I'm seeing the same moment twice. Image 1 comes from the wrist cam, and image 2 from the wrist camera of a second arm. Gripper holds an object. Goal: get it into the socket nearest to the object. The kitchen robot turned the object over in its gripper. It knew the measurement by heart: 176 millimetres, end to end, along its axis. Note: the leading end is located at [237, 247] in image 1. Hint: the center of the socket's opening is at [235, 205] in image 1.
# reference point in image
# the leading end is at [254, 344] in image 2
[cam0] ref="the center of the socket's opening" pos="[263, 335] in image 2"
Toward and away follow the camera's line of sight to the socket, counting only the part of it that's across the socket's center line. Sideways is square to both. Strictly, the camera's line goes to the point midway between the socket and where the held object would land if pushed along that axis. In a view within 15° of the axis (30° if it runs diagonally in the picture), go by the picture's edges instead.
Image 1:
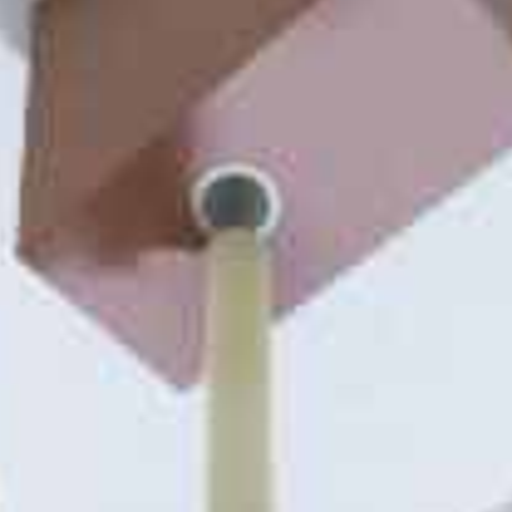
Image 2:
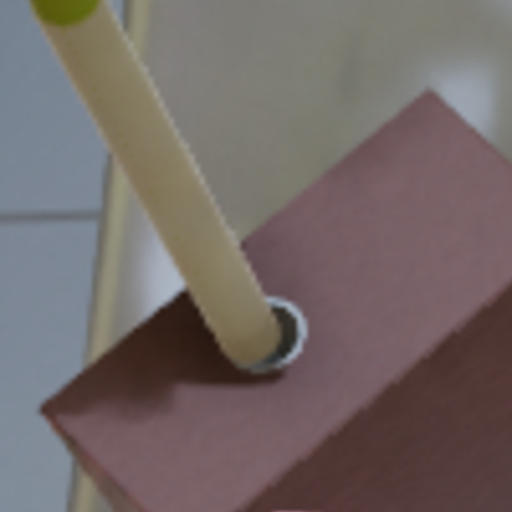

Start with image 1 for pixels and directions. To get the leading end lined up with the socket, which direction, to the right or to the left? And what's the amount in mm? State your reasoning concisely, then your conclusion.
Leading end at [237, 247], socket at [235, 205]
Gap along the axis ≈ 3.1 mm
Pushed straight in, it lands at [237, 229]
Its miss has a component of 1.8 px to the right
Scale that way ≈ 8.17 px/mm
Offset = 1.8 / 8.17 = 0.2 mm
Answer: 0.2 mm left
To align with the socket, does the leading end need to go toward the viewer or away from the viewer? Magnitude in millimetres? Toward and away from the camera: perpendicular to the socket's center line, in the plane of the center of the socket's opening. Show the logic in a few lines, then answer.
Image 1: leading end at [237, 247], socket at [235, 205]
Image 2: leading end at [254, 344], socket at [263, 335]
Let g be the gap along the axis, d the offset away from image 1's camera, and s the offset to the right in image 1
s ≈ 0.2 mm
In image 1 it looks 4.5 mm out along the axis: 0.62 g + 0.78 d = 4.5
In image 2 it looks -0.4 mm out along the axis: 0.6 g - 0.68 d - 0.42 s = -0.4
Solving: g = 3.2 mm, d = 3.3 mm
Answer: 3.3 mm toward
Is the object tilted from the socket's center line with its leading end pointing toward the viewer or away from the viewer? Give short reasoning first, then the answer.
If it were straight, the object would be seen about 39° from end-on
It's seen about 35° from end-on
Its tail end leans 39 - 35 = 4° toward the viewer, so its leading end points away from the viewer
Answer: away
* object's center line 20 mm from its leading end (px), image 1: [239, 357]
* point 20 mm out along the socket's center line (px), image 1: [235, 324]
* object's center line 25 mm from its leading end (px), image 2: [184, 216]
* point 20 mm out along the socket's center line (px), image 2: [206, 243]
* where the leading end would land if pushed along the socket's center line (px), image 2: [263, 358]
